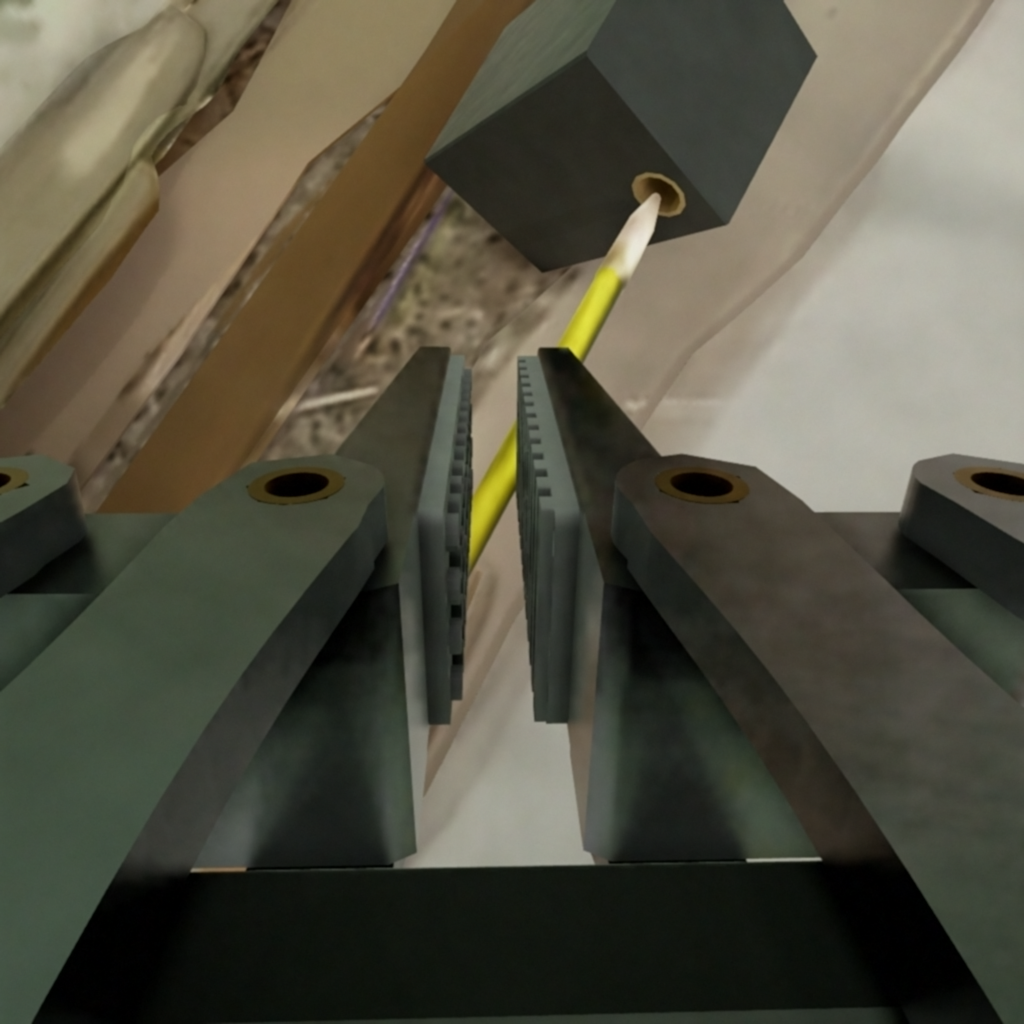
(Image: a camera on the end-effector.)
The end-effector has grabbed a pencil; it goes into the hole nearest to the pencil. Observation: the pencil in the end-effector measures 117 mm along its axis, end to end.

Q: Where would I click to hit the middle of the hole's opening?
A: (658,195)
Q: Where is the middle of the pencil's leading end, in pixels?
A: (656,197)
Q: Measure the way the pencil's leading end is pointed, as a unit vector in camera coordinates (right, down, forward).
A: [0.43, -0.82, 0.38]
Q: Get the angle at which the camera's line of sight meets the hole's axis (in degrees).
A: 56
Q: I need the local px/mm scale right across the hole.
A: 5.1
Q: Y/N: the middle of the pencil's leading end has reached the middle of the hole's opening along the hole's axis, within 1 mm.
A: Yes
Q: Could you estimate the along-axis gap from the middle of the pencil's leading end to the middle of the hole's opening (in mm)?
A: 1
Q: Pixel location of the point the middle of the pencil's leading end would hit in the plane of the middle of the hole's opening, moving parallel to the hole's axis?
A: (657,194)
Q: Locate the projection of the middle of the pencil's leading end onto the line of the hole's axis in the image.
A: (656,198)
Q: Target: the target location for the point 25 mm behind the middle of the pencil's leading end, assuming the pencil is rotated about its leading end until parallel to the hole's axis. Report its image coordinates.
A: (598,302)
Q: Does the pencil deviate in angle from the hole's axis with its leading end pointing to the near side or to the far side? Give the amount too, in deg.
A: 14° to the far side
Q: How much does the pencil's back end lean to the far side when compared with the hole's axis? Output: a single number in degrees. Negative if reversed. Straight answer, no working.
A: -14
